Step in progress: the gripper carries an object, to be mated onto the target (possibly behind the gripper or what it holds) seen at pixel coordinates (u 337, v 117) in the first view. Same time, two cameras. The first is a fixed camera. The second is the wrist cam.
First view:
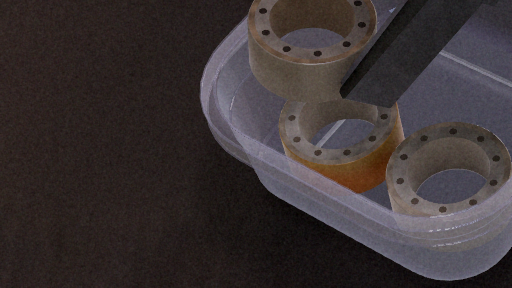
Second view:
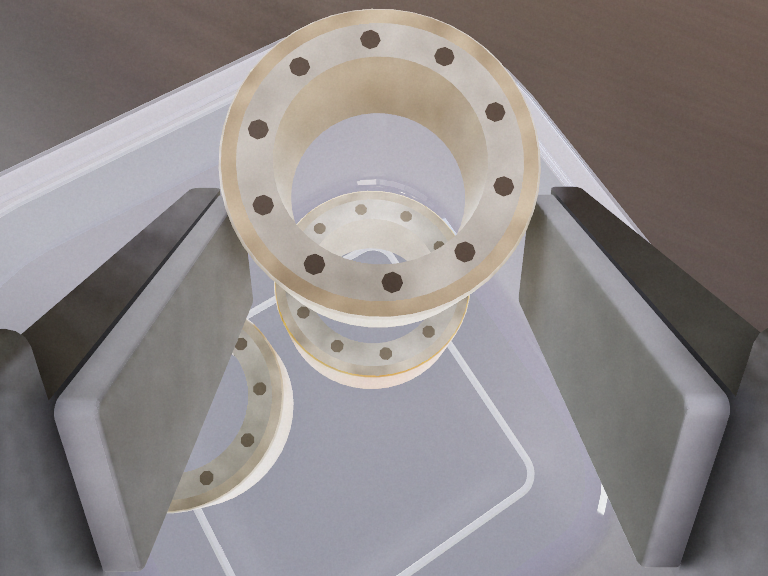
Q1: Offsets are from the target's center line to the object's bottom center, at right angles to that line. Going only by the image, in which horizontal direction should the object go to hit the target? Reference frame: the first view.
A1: Rightward

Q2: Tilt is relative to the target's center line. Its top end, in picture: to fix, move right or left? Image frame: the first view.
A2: left

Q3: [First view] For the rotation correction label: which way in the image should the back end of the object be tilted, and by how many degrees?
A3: Left, 10.3°
